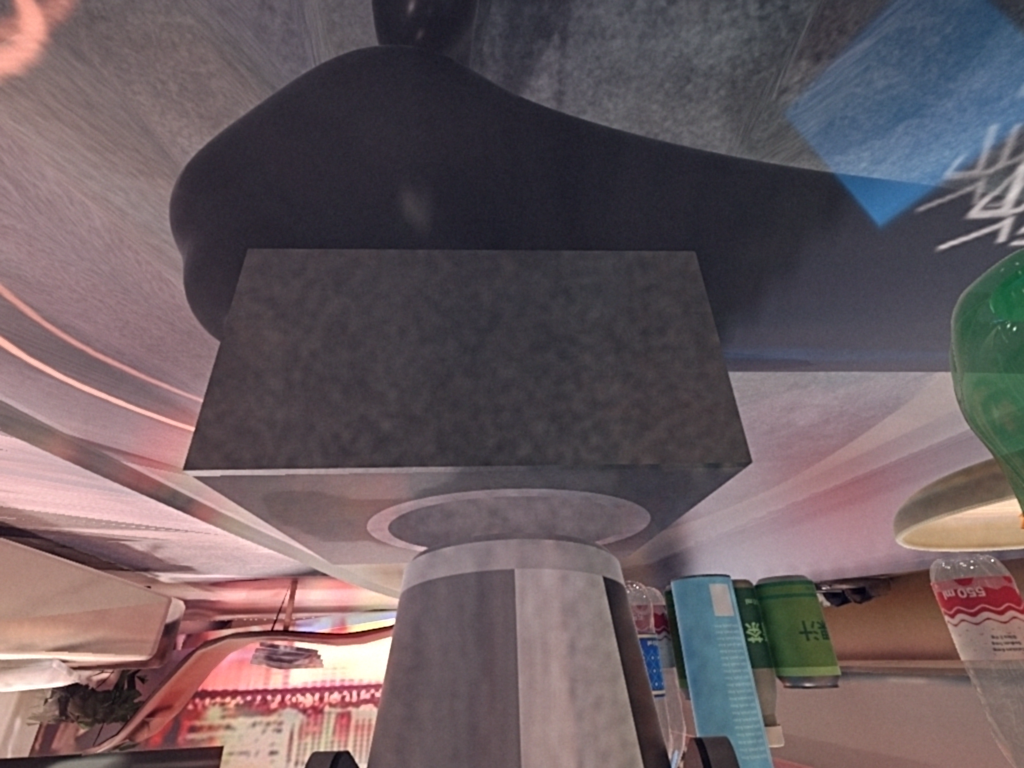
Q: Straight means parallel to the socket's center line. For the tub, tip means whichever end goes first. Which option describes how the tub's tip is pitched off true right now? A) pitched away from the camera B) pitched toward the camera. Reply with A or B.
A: A
